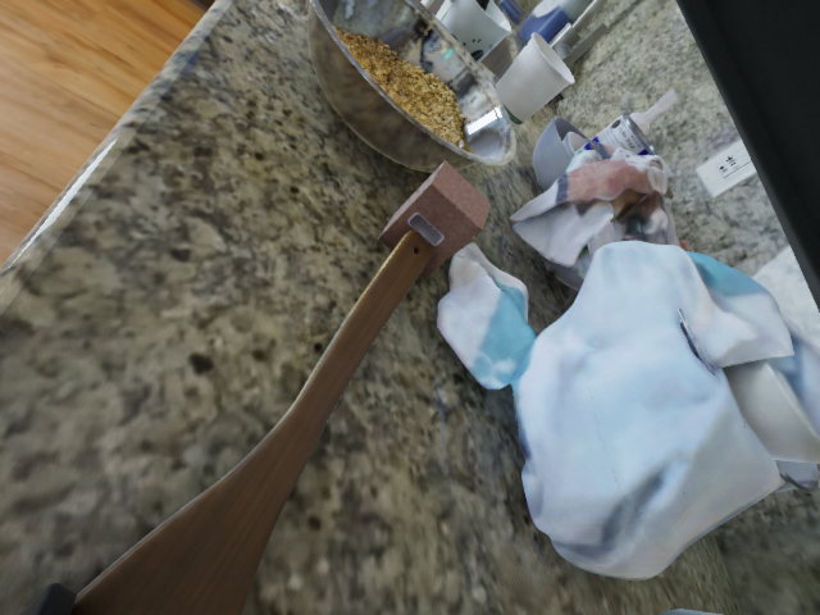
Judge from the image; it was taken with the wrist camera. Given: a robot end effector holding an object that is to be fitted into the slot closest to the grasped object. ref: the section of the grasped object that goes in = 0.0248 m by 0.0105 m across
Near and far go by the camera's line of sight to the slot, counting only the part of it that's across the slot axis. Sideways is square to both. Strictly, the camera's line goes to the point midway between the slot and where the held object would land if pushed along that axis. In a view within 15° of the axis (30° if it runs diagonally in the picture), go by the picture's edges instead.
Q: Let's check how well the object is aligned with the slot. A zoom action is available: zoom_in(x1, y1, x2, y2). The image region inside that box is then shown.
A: zoom_in(330, 180, 480, 330)
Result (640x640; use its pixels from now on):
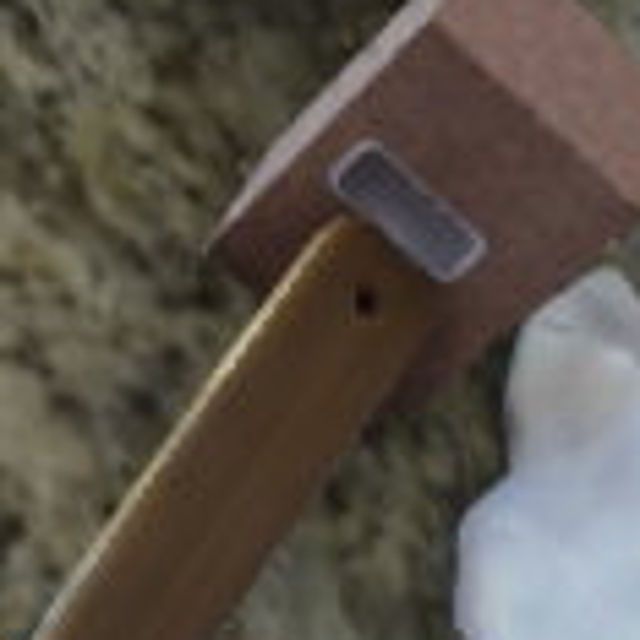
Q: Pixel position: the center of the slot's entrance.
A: (406, 212)
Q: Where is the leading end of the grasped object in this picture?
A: (385, 260)
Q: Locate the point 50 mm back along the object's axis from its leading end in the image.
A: (280, 415)
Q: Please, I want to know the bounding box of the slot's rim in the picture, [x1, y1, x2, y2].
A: [331, 143, 481, 279]
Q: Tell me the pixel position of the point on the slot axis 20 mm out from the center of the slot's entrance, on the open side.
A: (375, 271)
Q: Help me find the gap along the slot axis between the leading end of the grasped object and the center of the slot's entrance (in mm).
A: 1.9 mm
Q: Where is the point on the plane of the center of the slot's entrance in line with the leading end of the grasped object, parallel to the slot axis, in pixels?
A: (388, 255)
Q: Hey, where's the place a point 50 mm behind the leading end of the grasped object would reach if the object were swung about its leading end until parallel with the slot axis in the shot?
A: (300, 421)
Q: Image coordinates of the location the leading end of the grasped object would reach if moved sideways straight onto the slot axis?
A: (403, 218)
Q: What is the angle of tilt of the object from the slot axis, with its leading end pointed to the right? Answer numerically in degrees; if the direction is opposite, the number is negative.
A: 4
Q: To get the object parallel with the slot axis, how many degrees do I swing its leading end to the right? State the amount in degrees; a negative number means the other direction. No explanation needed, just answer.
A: -4
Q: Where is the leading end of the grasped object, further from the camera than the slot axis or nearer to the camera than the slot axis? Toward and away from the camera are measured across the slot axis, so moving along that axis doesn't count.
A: further
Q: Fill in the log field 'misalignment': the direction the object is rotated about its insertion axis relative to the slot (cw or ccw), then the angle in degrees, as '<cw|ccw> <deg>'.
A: cw 8
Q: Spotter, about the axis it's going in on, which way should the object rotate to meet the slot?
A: Counterclockwise
